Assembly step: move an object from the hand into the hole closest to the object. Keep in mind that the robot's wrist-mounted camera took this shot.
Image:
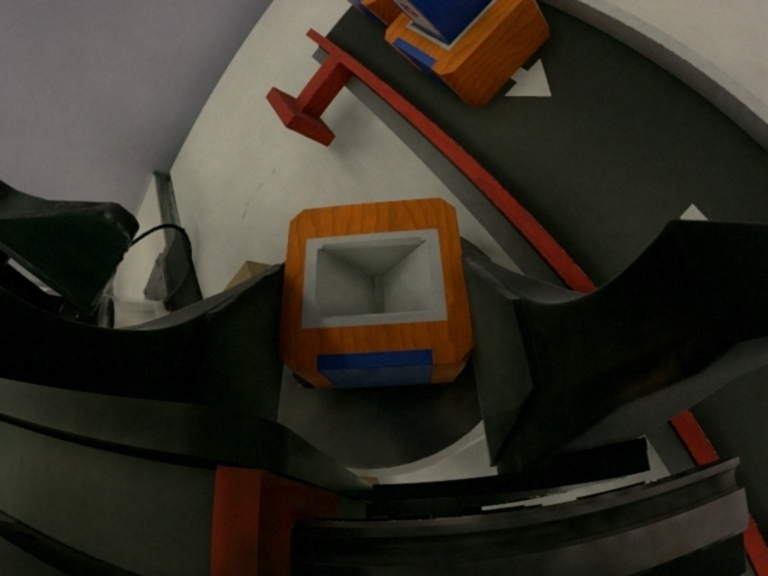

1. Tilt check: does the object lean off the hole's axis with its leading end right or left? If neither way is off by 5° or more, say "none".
none

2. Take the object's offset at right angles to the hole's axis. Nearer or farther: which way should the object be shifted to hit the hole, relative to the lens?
Farther

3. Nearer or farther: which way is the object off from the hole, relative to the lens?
Nearer

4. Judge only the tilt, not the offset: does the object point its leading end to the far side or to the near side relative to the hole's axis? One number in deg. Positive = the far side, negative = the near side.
12

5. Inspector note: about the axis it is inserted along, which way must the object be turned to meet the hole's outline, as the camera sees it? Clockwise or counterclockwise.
clockwise

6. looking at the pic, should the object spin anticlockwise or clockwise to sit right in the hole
clockwise
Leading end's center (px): (381, 311)
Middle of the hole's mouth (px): (371, 321)
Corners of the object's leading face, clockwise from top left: (311, 251), (449, 240), (464, 381), (305, 388)
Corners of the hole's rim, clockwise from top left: (315, 267), (443, 262), (444, 390), (290, 386)
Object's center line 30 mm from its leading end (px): (372, 279)
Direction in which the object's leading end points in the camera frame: [0.09, 0.41, 0.91]
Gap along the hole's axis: 11 mm
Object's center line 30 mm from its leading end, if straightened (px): (367, 264)
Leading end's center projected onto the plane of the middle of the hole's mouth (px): (385, 324)
